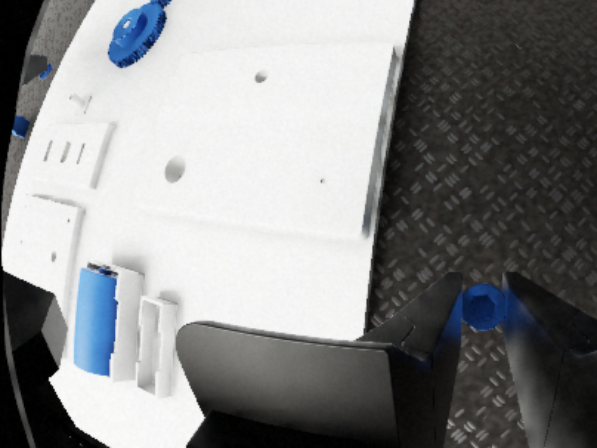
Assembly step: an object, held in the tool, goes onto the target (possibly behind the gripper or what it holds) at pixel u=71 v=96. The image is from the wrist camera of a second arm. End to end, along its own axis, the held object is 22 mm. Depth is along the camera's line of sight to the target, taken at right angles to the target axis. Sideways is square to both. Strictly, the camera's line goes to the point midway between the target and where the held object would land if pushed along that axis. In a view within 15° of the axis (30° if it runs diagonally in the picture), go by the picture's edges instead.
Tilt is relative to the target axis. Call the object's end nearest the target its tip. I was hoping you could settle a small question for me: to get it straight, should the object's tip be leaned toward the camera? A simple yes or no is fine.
No

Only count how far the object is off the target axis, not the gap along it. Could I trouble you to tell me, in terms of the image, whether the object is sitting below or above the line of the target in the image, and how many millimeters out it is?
Above, 3.6 mm

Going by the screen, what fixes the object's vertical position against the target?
Bring it lower

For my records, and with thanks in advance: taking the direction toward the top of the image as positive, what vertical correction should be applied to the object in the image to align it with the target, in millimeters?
-3.6 mm
